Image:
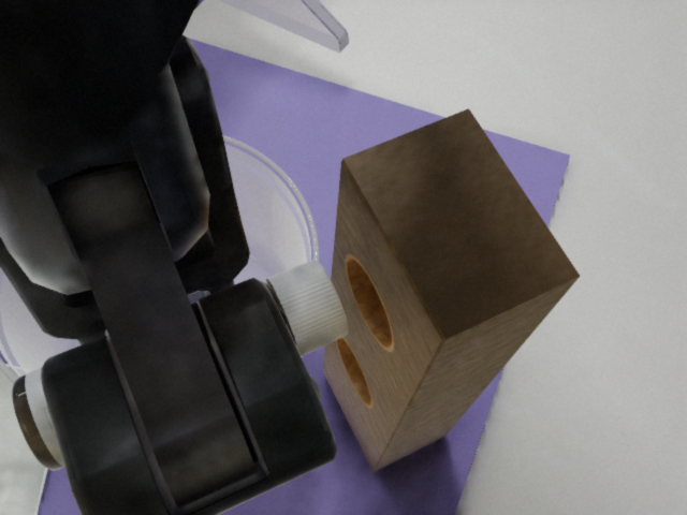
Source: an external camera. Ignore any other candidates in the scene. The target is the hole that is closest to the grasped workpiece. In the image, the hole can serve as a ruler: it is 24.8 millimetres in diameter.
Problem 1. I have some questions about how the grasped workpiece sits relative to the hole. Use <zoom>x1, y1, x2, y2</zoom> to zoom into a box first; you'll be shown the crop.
<zoom>210, 160, 460, 410</zoom>
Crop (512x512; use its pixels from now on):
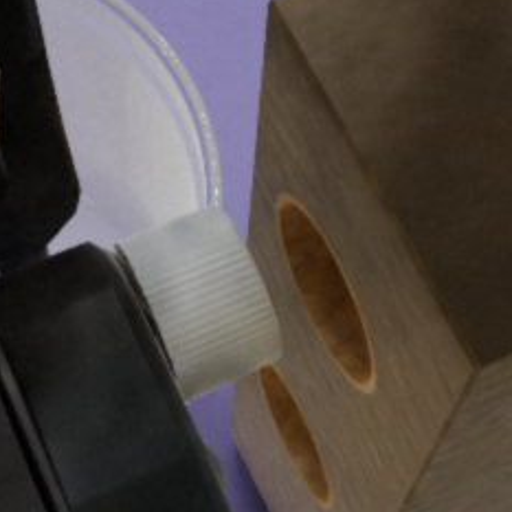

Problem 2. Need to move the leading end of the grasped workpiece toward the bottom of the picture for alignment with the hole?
yes

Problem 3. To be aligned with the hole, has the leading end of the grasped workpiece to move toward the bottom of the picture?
yes

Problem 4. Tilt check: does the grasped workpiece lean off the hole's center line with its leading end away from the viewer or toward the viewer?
toward

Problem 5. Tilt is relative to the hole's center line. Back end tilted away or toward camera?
away
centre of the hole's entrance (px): (323, 293)
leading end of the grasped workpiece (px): (249, 280)
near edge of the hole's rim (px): (346, 284)
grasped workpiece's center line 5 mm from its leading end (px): (212, 295)
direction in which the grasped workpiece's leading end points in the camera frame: [0.90, -0.38, 0.19]
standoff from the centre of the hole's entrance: 7.8 mm
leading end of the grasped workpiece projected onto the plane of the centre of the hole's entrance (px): (304, 255)
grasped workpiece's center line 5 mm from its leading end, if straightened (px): (212, 296)
